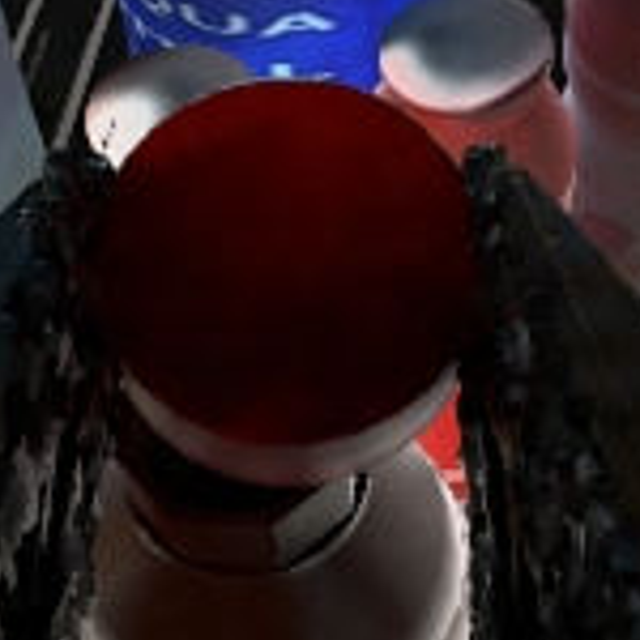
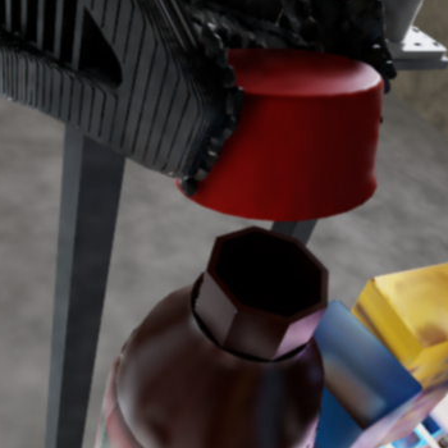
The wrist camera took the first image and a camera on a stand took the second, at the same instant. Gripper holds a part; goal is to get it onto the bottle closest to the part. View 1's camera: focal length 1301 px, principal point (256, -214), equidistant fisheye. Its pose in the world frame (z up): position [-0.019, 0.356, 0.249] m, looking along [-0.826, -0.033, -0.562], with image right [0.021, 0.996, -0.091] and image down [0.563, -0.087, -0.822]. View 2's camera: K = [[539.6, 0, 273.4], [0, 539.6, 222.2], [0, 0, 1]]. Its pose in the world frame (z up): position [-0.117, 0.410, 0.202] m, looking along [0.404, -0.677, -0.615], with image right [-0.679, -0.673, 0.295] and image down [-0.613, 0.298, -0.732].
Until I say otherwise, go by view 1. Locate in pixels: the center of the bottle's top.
(233, 418)
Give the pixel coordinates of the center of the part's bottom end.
(291, 304)
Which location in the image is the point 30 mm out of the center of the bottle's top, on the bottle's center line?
(194, 248)
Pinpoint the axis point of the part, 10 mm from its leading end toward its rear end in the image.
(288, 272)
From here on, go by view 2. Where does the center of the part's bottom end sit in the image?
(275, 173)
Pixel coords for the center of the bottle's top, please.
(271, 271)
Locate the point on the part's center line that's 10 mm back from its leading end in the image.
(278, 109)
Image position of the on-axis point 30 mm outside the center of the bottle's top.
(328, 140)
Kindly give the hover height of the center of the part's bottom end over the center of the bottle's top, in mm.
24.1
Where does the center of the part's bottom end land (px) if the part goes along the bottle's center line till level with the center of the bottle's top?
(235, 277)
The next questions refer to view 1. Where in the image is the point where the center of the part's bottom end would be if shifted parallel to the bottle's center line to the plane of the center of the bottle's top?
(308, 433)
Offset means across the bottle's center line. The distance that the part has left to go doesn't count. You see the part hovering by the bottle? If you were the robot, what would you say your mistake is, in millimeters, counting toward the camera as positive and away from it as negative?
+3.2 mm
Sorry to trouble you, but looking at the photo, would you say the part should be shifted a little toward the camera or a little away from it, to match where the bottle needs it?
away
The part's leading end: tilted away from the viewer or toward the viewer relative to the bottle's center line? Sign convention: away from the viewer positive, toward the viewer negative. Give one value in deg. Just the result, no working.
19
